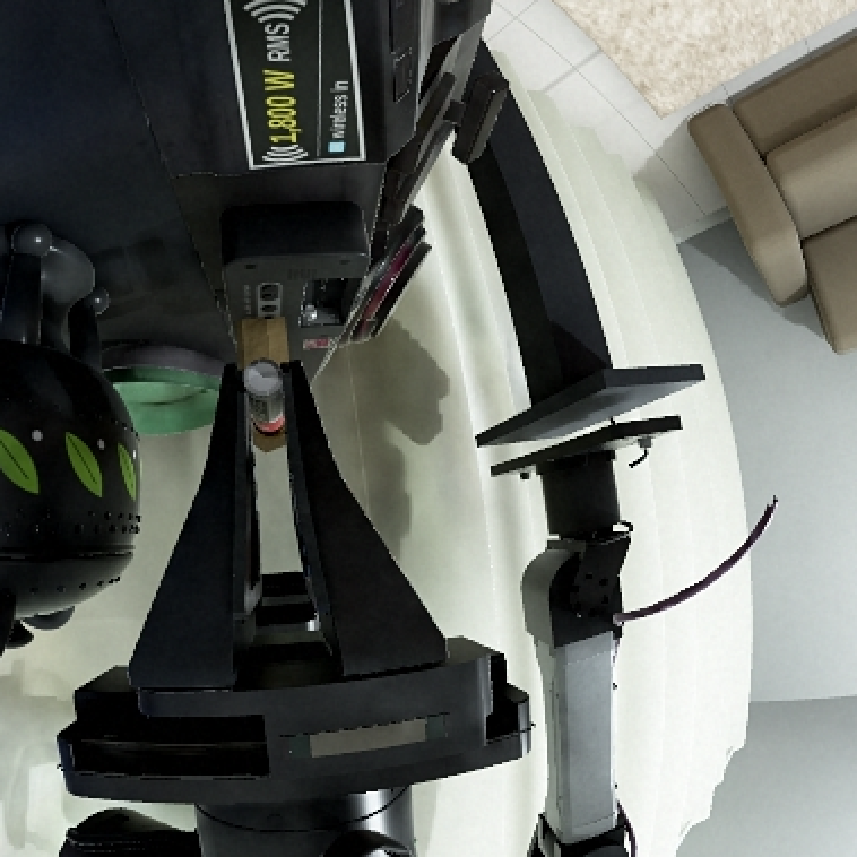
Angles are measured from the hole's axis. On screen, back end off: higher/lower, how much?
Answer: Higher, 13.3°

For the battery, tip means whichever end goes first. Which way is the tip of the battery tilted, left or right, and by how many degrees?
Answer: Right, 2.6 degrees

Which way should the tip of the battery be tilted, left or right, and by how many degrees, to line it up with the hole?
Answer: Left, 2.6 degrees

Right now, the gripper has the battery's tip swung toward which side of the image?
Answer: Right
